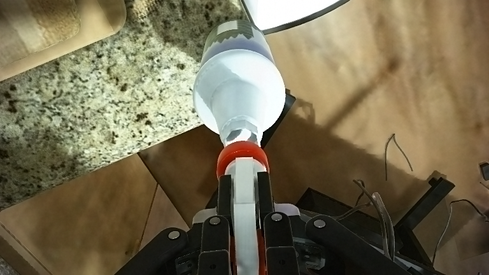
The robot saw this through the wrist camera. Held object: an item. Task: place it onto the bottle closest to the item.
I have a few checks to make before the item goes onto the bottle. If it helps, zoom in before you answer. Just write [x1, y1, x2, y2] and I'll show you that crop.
[130, 85, 320, 275]
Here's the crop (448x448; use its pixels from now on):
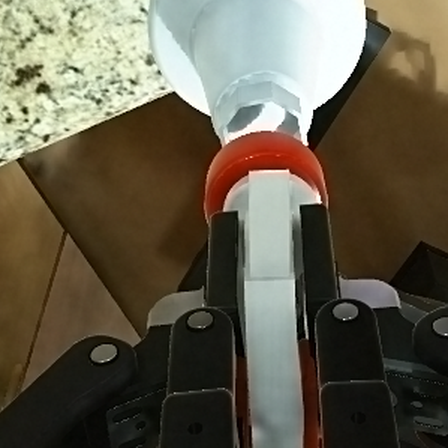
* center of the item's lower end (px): x=265, y=185
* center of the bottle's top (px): x=263, y=137
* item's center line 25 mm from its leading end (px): x=267, y=226
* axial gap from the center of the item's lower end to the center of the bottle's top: 23.7 mm
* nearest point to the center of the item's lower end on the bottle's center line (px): x=265, y=179
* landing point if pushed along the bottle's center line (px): x=262, y=144

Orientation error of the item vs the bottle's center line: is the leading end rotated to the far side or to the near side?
far side

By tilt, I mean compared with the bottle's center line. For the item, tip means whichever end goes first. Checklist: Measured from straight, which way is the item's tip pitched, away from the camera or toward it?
The tip is pitched 7.9° away from the camera.

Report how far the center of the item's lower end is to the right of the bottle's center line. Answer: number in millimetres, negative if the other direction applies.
-0.1

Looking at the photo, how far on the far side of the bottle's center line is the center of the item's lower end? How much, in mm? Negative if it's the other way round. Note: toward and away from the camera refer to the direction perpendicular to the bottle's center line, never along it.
2.2

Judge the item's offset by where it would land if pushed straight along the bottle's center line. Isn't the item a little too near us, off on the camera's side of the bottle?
No
